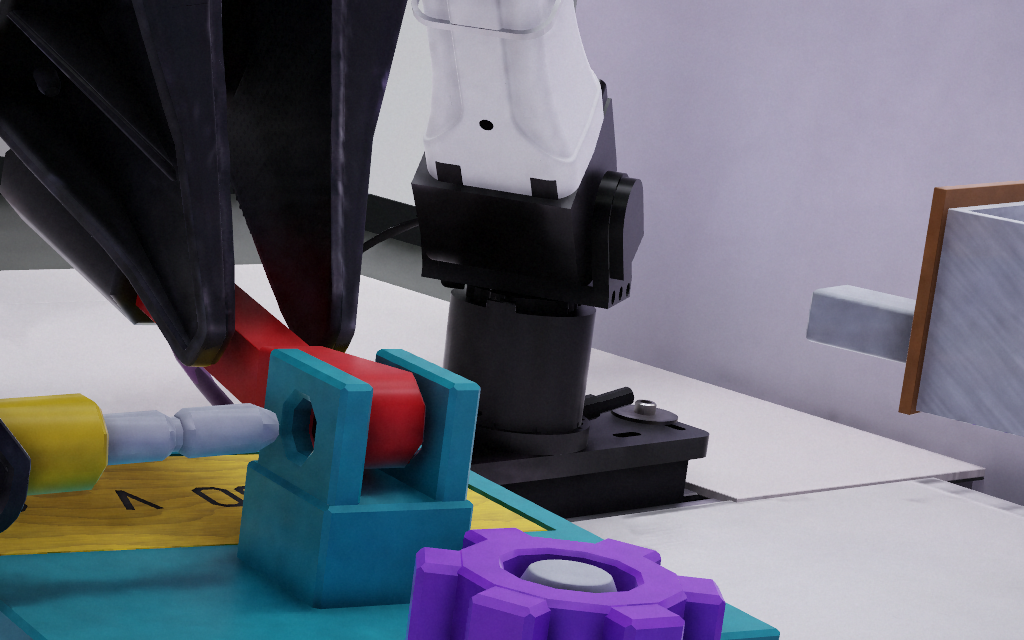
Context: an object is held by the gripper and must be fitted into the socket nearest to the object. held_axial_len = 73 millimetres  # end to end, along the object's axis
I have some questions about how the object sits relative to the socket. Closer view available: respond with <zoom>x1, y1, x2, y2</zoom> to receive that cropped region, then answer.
<zoom>90, 300, 350, 560</zoom>
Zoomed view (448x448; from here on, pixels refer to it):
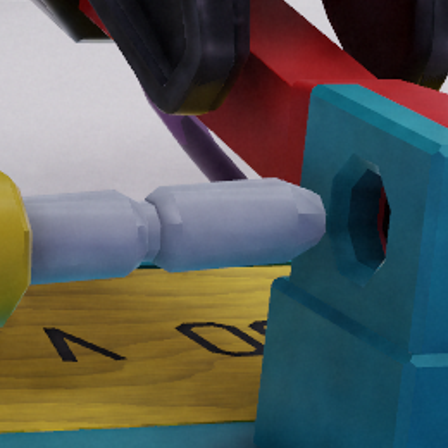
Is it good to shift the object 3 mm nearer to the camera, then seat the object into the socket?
Not yet. Tilt the object's rear end 3° toward the top of the picture, pivoting on its leading end. Then make that move, and guide it straight in.
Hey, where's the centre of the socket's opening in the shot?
(360, 219)
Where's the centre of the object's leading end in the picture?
(316, 217)
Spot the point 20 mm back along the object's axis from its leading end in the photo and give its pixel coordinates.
(133, 232)
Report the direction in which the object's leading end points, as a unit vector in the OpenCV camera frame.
[0.85, -0.05, 0.53]
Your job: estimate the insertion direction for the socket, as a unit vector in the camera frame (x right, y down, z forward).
[0.84, 0.01, 0.54]
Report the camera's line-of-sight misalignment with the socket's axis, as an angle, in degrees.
62
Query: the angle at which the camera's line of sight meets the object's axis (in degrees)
64
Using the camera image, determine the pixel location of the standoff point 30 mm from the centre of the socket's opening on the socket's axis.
(84, 224)
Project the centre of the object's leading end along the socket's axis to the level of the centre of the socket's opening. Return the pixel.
(346, 216)
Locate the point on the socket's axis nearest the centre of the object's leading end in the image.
(329, 220)
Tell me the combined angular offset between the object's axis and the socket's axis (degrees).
3
